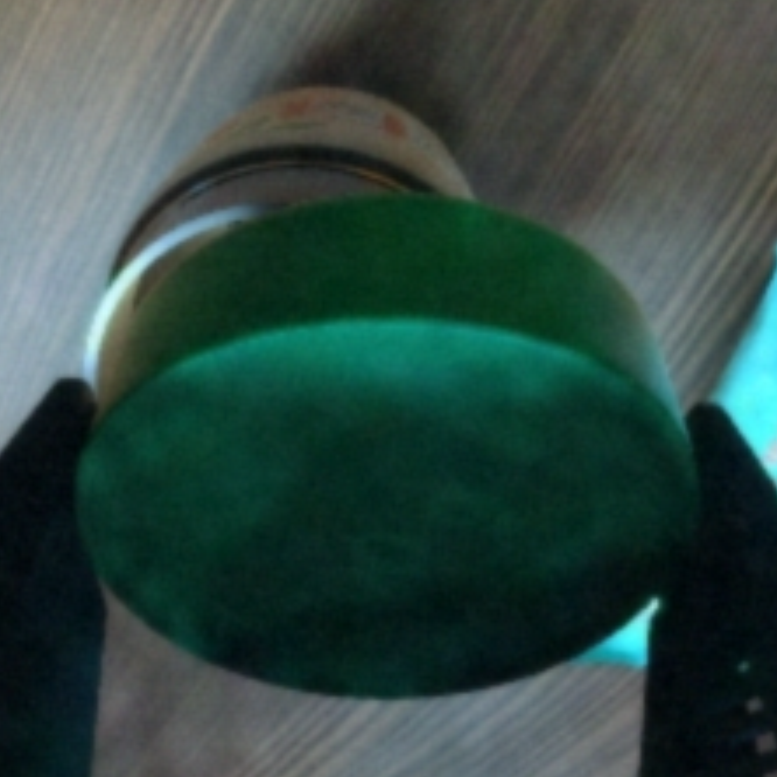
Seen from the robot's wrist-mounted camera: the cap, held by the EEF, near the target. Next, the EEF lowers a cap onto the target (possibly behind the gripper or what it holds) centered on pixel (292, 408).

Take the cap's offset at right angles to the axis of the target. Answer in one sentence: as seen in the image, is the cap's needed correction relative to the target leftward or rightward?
Its needed correction is leftward.
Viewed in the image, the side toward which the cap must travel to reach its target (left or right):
Left
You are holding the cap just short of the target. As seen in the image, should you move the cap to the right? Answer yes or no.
No
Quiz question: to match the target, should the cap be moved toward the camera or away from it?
Away from it
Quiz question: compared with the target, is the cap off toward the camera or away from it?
Toward it
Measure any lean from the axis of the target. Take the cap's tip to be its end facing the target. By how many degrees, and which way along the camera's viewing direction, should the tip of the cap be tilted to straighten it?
14° away from the camera
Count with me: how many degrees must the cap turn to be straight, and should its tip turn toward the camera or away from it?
14 degrees, away from the camera.
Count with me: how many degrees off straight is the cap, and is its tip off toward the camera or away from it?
14 degrees, toward the camera.
